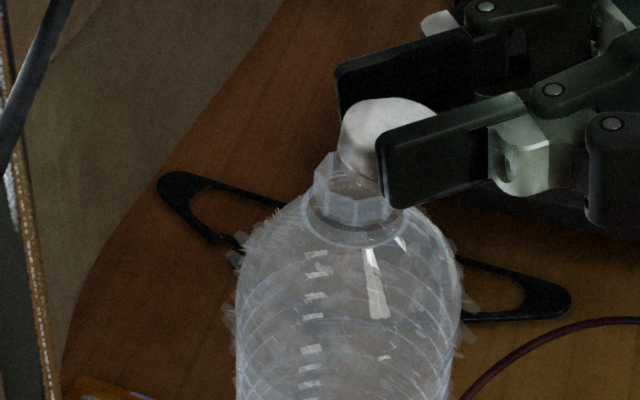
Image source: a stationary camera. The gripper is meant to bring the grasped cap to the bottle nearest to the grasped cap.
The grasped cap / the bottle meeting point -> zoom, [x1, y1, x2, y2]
[220, 30, 500, 310]
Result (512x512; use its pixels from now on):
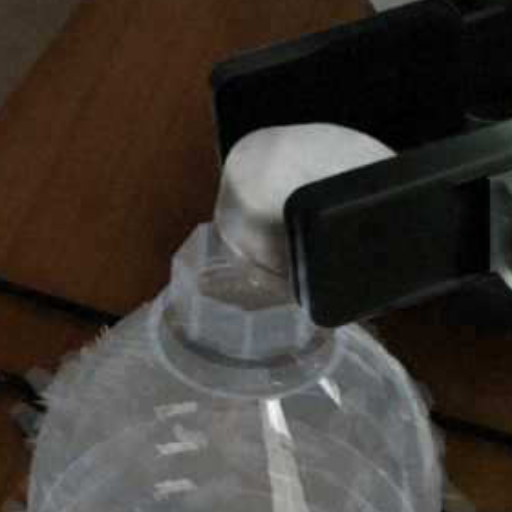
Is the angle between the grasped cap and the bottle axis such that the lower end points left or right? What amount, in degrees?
left, 4 deg
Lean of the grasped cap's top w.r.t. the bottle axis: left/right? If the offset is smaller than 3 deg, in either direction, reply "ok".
right
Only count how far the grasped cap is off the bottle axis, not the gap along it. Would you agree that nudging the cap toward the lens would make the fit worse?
No
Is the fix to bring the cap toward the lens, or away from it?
Toward the lens, 3.5 mm.
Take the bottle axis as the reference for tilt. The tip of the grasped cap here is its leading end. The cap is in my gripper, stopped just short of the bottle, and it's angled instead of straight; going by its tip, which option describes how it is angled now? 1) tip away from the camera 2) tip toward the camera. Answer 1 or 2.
2
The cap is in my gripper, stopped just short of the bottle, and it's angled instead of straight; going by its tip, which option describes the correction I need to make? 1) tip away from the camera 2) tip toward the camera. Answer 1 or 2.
1
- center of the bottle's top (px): [252, 265]
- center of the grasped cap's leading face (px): [309, 240]
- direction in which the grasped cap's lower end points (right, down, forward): [-0.12, 0.78, 0.61]
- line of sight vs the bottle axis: 49 deg
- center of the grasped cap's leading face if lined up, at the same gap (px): [253, 251]
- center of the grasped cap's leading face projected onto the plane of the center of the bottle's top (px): [308, 253]
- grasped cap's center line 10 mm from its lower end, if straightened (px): [315, 186]
